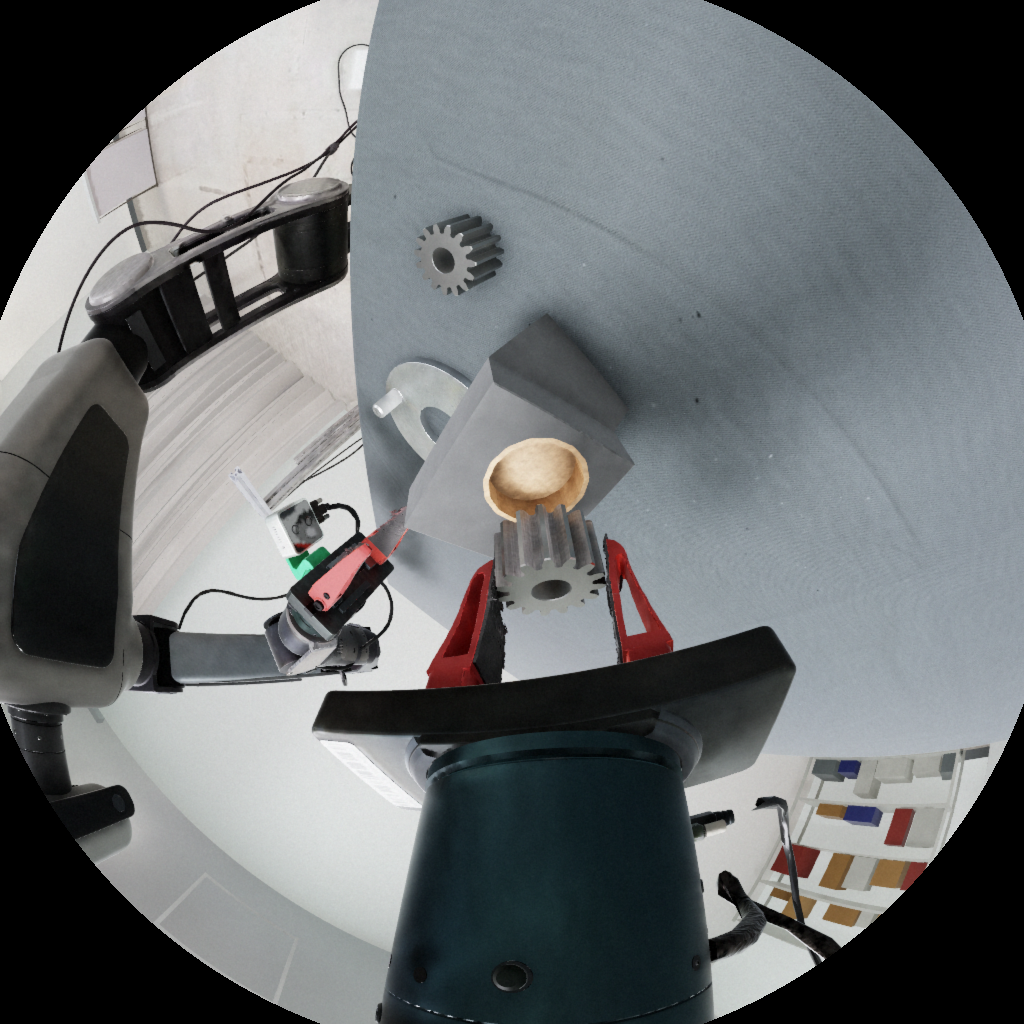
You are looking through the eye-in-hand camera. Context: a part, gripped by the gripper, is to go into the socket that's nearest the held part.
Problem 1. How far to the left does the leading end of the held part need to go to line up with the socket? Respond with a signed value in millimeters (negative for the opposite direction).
-2.8
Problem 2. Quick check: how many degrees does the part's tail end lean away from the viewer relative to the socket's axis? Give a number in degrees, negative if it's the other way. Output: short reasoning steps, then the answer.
If it were straight, the part would be seen about 47° from end-on
It's seen about 52° from end-on
Its tail end leans 52 - 47 = 5° away from the viewer, so its leading end points toward the viewer
=> 5
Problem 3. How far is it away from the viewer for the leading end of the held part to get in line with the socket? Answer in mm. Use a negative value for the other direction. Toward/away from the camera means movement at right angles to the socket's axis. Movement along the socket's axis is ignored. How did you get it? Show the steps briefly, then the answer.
Leading end at (544, 537), socket at (536, 484)
Gap along the axis ≈ 26.6 mm
Pushed straight in, it lands at (534, 497)
Its miss has a component of 12.1 px away from the viewer
Scale that way ≈ 1.66 px/mm
Offset = 12.1 / 1.66 = 7.3 mm
=> -7.3
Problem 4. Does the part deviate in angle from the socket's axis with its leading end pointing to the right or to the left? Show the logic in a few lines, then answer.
Leading end at (544, 537)
20 mm back along its center line: (549, 578)
If it were straight, that would be at (553, 575)
The difference has a component of 4.4 px to the left
At about 2.61 px/mm, that's 4.4 / 2.61 = 1.7 mm
Its tail end leans asin(1.7 / 20) = 5° that way, so its leading end points to the right
=> right
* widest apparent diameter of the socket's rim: 96 px
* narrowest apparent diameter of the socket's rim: 75 px
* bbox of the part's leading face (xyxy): [493, 503, 593, 566]
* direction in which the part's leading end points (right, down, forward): [-0.05, -0.74, 0.67]
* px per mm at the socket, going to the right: 2.2
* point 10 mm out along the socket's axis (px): (540, 498)
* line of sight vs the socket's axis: 39°
